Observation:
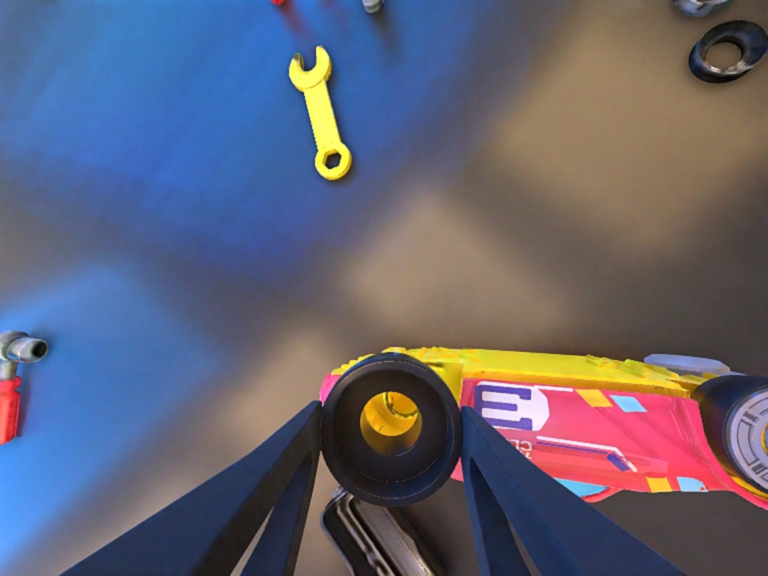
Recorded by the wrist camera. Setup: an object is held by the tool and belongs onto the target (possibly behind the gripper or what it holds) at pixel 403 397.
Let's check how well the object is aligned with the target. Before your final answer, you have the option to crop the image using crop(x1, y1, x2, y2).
crop(300, 330, 510, 540)
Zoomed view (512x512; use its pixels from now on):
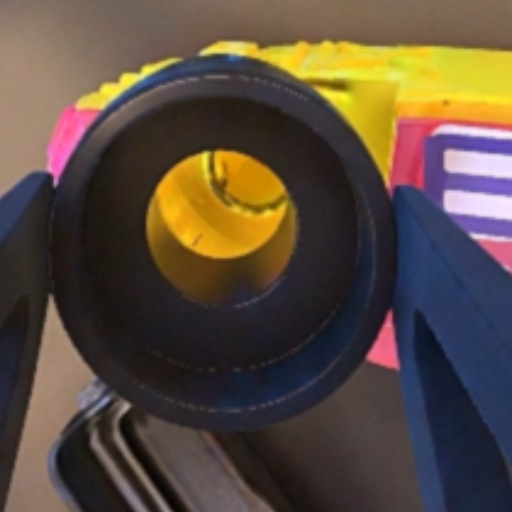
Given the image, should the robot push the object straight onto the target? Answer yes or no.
No. Swing the object's back end 13 degrees left, pivoting on its leading end. Move the object 3.3 mm down in the image. Then slide it straight on.
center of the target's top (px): (251, 164)
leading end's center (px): (222, 190)
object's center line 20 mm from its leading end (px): (220, 241)
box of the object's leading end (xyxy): [86, 52, 359, 330]
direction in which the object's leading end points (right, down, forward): [0.03, 0.06, 1.00]
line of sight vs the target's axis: 19 degrees
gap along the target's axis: 26.2 mm
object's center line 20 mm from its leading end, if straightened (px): (188, 236)
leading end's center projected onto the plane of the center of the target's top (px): (252, 148)
